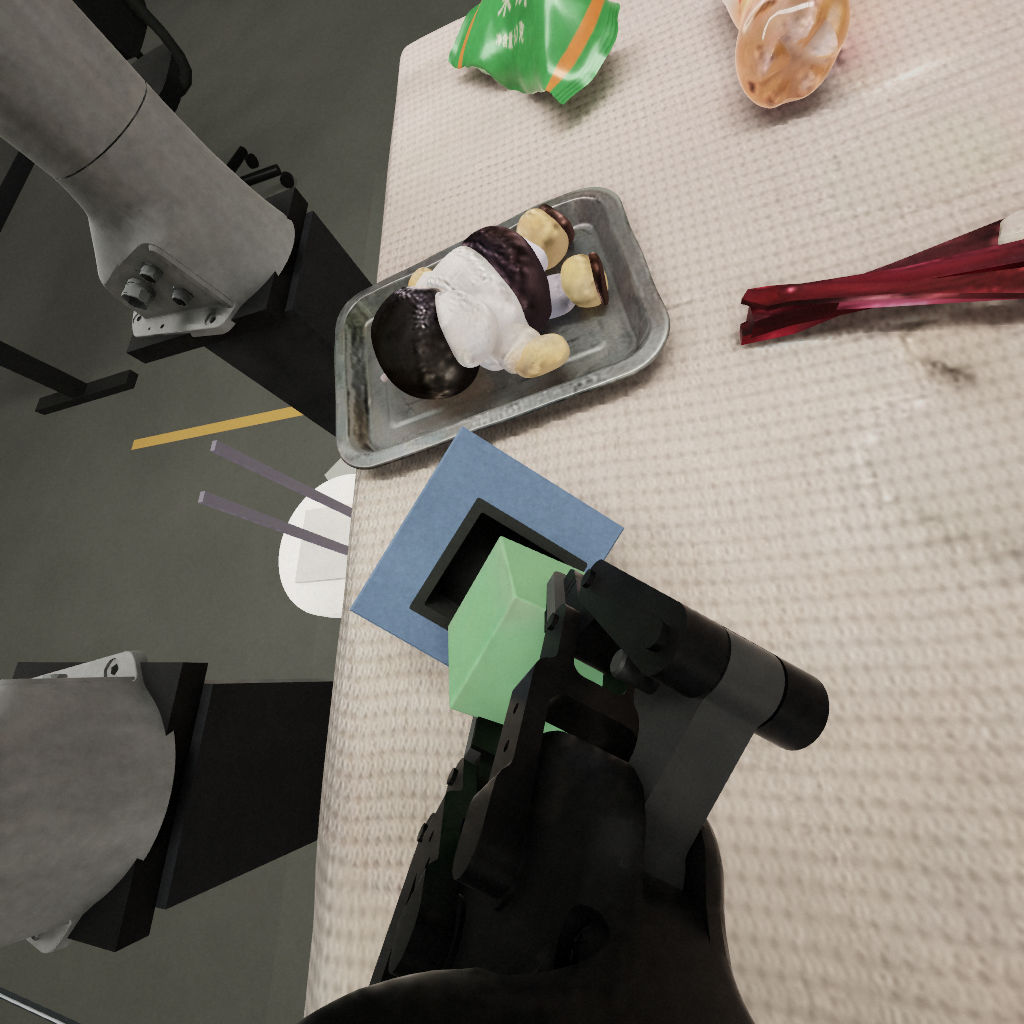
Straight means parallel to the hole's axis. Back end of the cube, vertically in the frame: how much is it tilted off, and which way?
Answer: 17°, down
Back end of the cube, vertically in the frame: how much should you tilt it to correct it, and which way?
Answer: 17°, up
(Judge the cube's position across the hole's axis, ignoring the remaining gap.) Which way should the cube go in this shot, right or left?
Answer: It should go left.
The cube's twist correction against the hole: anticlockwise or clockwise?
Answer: The twist correction is clockwise.
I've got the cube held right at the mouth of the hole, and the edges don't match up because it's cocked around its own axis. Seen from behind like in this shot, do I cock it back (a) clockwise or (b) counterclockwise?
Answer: a
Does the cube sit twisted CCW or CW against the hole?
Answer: It sits twisted 5° CCW.
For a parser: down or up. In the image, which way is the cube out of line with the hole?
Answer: down
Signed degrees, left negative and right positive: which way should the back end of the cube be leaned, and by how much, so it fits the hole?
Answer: -3°
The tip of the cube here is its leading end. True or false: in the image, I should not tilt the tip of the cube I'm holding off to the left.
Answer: True
